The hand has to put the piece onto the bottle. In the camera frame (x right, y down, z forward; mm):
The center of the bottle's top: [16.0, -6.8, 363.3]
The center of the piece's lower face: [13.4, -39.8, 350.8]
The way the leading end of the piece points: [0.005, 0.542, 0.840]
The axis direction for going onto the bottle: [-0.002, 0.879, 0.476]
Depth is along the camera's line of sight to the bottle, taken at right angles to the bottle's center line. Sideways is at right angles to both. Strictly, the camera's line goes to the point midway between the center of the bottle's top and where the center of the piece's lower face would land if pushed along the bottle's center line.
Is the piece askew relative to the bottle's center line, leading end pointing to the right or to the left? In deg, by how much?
left, 1°

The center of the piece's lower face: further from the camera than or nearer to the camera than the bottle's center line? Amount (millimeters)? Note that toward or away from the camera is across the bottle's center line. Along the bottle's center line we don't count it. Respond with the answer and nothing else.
further, 4.6 mm

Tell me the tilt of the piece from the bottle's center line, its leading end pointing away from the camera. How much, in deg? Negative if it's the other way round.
+29

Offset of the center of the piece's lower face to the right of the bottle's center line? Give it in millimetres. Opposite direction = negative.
-2.9
